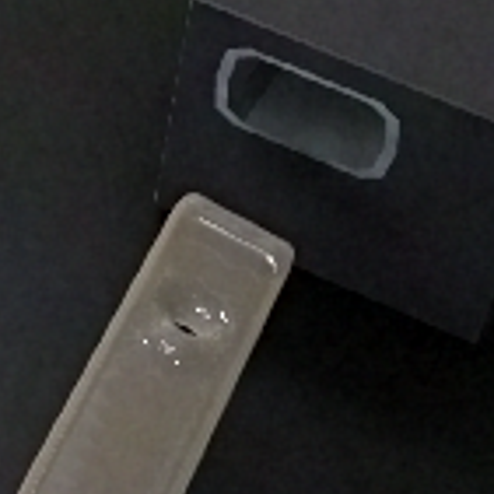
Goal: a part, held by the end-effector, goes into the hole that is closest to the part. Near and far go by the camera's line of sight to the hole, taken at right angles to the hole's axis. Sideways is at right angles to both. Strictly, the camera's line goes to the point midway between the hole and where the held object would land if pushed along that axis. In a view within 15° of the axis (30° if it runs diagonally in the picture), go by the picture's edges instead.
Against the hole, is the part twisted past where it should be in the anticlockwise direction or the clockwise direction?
clockwise
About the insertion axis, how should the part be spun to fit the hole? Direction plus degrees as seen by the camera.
CCW 12°
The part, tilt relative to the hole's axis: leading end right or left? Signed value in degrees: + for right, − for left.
-4
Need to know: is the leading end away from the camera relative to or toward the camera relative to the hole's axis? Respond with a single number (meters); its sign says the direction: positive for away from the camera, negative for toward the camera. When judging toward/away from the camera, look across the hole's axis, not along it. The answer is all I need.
0.0057
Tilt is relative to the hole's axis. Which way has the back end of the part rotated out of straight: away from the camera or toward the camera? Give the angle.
Toward the camera, 6°
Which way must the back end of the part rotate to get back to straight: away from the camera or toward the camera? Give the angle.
Away from the camera, 6°
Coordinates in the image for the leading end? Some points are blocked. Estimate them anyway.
(237, 227)
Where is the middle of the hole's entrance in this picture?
(305, 113)
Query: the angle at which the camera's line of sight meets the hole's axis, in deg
44 degrees
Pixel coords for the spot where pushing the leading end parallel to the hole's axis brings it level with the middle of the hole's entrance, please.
(292, 144)
